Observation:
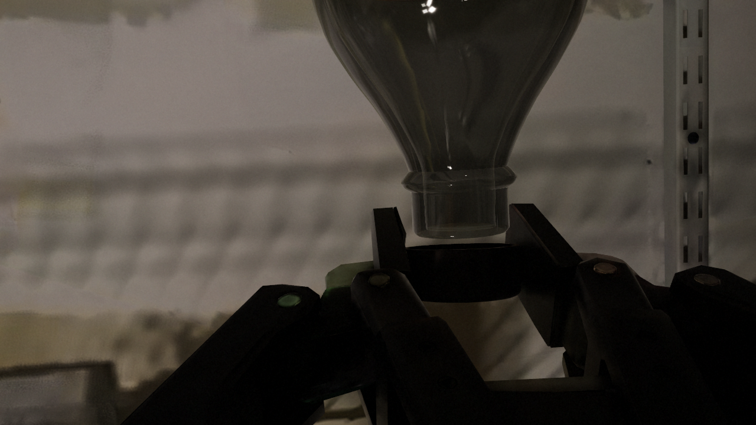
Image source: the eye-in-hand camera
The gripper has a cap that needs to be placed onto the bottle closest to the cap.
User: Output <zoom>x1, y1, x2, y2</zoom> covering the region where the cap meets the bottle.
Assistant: <zoom>380, 120, 570, 310</zoom>
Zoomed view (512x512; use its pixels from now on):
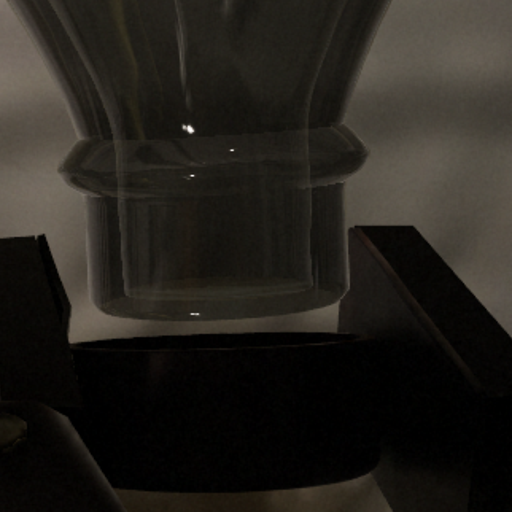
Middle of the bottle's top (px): (216, 304)
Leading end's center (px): (217, 340)
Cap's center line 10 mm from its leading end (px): (221, 444)
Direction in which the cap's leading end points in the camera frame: [-0.04, -1.00, 0.01]
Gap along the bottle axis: 3.6 mm
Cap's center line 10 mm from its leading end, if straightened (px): (220, 442)
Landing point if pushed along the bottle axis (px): (216, 303)
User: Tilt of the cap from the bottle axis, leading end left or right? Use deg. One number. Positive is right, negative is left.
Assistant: 0
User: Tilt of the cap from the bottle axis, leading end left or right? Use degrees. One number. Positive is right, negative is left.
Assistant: 0
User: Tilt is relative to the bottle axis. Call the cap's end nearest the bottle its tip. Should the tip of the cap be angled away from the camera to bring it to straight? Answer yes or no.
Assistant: no
